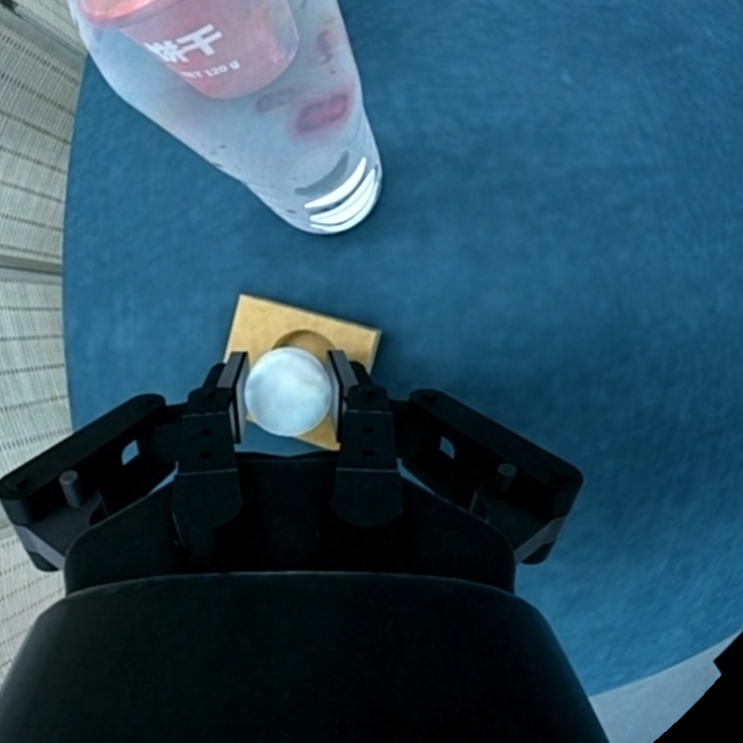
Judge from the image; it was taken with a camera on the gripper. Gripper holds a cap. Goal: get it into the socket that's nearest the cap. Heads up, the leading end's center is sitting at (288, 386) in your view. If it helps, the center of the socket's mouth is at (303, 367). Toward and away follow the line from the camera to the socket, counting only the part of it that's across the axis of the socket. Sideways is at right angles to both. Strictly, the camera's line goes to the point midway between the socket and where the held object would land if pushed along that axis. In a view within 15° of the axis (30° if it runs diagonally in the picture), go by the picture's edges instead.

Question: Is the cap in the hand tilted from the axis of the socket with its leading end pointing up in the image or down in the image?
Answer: Up

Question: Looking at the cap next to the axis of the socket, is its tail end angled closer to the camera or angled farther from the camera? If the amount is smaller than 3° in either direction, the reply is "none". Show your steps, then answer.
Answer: Leading end at (288, 386)
10 mm back along its center line: (288, 391)
If it were straight, that would be at (280, 390)
The difference has a component of 6.7 px closer to the camera
At about 2.42 px/mm, that's 6.7 / 2.42 = 2.8 mm
Its tail end leans asin(2.8 / 10) = 16° that way, so its leading end points farther from the camera
=> Closer

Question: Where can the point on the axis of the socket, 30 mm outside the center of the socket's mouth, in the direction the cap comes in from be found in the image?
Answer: (283, 375)

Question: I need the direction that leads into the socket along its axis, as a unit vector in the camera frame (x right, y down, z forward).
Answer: [0.30, 0.03, 0.95]

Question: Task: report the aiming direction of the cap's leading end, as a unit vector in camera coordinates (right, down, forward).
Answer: [-0.01, 0.03, 1.00]

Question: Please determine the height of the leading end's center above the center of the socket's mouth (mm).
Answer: 30.2 mm

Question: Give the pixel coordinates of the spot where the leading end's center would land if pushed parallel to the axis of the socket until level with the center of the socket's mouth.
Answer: (307, 377)
